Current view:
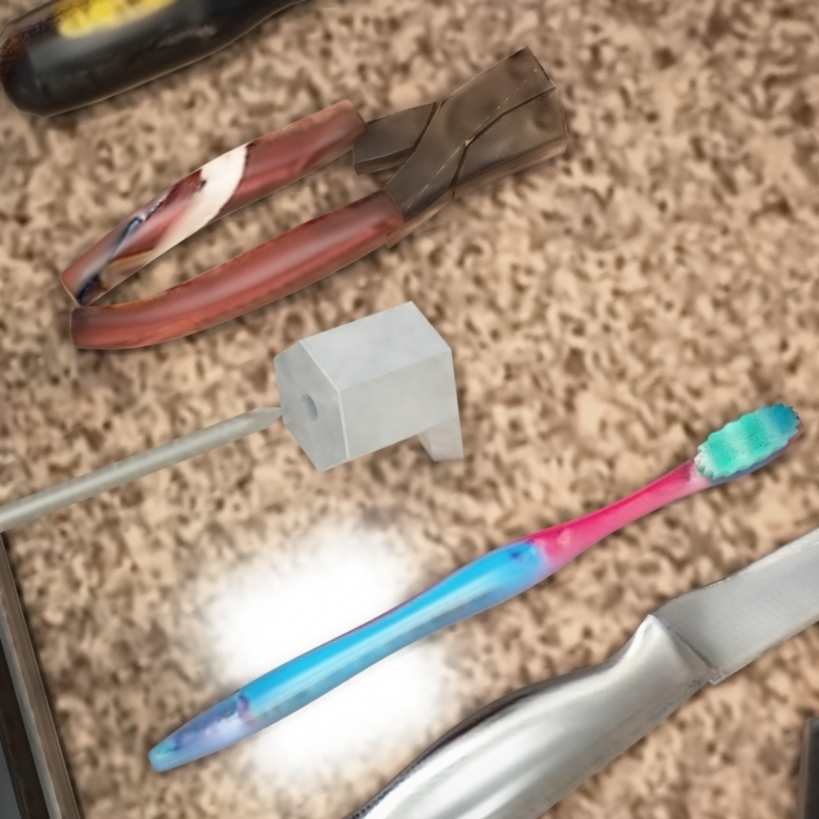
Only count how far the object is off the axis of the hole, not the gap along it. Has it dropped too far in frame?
No
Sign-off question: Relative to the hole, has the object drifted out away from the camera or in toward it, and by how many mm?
Out away from the camera, 3.3 mm
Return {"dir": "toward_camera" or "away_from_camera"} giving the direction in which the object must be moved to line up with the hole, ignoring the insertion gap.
{"dir": "toward_camera"}
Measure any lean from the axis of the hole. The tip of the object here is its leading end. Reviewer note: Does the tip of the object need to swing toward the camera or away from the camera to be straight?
The tip needs to swing 7° away from the camera.
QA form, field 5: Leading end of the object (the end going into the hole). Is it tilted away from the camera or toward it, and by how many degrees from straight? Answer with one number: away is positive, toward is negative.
-7°
